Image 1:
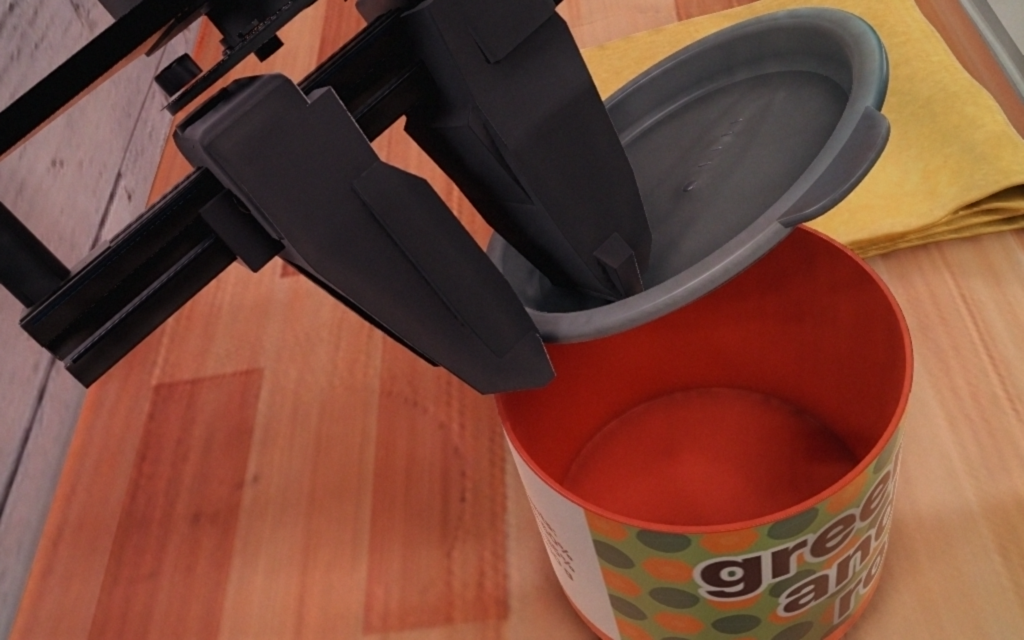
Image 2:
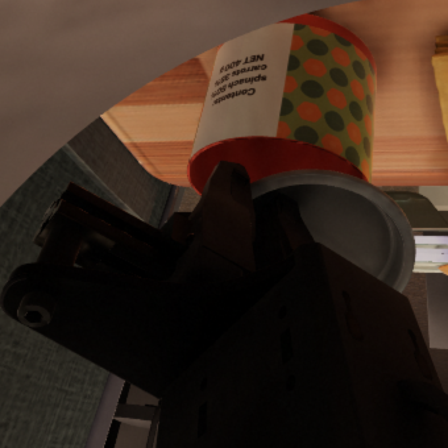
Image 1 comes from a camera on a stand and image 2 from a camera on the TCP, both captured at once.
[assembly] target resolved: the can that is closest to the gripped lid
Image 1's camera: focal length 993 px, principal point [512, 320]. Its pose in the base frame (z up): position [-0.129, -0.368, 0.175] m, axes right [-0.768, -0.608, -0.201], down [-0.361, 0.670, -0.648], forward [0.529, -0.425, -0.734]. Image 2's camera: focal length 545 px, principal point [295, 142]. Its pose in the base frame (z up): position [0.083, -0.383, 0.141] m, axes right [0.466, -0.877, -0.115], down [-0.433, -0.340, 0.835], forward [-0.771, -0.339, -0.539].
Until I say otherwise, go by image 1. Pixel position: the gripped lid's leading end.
[683, 193]
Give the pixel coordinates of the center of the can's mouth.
[693, 348]
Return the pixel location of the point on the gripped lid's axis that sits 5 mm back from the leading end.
[666, 169]
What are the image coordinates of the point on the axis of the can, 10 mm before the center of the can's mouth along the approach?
[688, 305]
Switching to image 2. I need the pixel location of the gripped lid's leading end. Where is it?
[308, 247]
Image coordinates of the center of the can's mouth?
[278, 188]
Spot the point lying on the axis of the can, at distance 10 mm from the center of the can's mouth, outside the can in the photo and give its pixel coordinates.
[274, 214]
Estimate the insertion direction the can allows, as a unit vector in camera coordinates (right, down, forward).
[0.12, -0.83, 0.54]
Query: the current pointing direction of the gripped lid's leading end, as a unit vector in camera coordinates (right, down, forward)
[0.00, -0.50, 0.87]
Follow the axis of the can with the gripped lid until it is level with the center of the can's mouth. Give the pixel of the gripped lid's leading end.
[314, 191]
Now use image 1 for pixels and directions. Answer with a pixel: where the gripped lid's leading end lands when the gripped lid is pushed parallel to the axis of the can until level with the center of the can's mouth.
[693, 287]
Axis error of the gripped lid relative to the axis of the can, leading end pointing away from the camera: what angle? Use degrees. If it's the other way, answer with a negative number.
-11
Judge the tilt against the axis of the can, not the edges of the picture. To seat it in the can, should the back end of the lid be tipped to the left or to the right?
right
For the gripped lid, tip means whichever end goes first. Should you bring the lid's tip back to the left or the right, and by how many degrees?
The left, 26°
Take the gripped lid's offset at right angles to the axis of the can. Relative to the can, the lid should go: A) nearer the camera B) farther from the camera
A
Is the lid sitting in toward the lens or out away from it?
out
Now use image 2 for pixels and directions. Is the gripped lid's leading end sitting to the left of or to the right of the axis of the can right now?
right
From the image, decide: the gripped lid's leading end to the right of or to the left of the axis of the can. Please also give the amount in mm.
right, 12.7 mm
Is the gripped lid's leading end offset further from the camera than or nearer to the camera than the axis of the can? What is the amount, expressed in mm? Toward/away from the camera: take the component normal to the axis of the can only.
nearer, 1.5 mm
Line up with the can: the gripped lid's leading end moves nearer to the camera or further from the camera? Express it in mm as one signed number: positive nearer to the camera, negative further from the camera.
-1.5
